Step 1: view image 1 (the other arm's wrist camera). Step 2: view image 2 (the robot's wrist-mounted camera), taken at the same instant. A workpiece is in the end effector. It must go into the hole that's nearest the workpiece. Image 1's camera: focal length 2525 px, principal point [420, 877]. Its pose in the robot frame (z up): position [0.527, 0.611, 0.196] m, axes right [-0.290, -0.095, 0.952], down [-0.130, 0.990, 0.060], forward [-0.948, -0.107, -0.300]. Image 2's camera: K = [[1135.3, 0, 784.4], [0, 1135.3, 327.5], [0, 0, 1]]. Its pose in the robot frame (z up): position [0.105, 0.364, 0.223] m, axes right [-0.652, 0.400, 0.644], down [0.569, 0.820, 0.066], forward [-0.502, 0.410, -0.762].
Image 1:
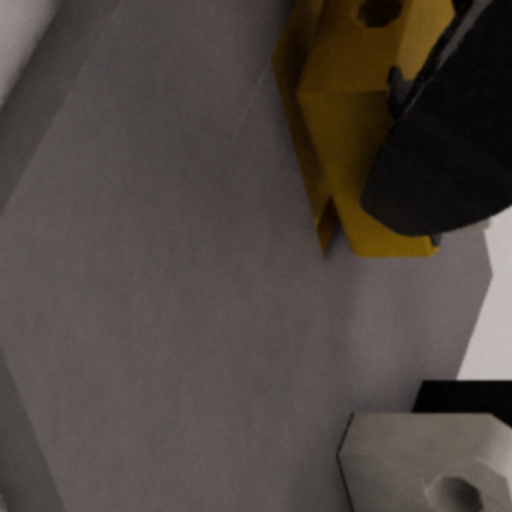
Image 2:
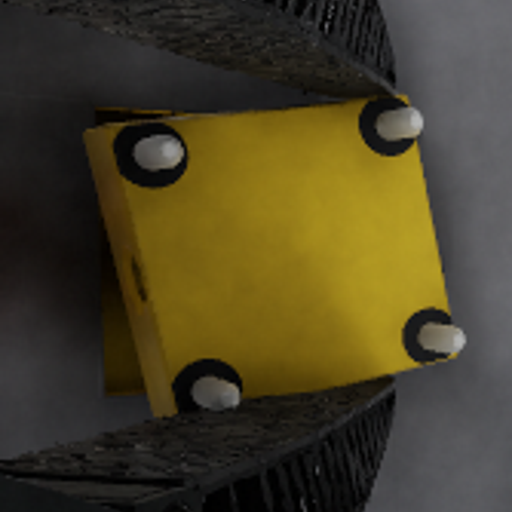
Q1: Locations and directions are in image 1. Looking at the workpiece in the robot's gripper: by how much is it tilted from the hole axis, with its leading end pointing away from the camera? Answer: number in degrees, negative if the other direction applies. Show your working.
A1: If it were straight, the workpiece would be seen about 71° from end-on
It's seen about 71° from end-on
Its back end leans 71 - 71 = 0°
Answer: 0
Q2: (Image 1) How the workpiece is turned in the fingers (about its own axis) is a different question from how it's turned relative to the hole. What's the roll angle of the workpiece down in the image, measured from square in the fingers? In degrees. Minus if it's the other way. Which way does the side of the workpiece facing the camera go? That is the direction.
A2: +12
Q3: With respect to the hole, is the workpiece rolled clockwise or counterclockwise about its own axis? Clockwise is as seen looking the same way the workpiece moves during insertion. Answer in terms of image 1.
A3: counterclockwise
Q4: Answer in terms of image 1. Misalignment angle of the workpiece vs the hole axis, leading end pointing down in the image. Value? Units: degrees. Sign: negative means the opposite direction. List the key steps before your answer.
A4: Leading end at [347, 96]
10 mm back along its center line: [393, 95]
If it were straight, that would be at [393, 94]
The difference has a component of 0.4 px down in the image
At about 5.1 px/mm, that's 0.4 / 5.1 = 0.1 mm
Its back end leans asin(0.1 / 10) = 1° that way, so its leading end points up in the image
Answer: -1
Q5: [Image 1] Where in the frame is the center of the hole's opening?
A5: [330, 95]
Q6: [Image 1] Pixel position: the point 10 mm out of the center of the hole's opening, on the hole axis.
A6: [376, 93]
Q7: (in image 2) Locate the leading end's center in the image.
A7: [265, 251]
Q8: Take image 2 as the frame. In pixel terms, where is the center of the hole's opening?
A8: [255, 252]
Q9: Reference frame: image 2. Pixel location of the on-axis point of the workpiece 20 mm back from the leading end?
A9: [304, 252]
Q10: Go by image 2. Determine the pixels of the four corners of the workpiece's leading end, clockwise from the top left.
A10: [81, 133], [368, 103], [417, 348], [151, 415]
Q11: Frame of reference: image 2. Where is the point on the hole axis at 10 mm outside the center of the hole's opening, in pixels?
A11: [273, 253]
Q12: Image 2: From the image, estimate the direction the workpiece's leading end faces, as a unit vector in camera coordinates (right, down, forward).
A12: [-0.65, -0.06, 0.76]
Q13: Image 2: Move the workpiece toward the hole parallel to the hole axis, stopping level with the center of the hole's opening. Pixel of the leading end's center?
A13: [259, 251]
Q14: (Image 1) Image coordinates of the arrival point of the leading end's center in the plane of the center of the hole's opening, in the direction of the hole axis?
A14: [331, 96]
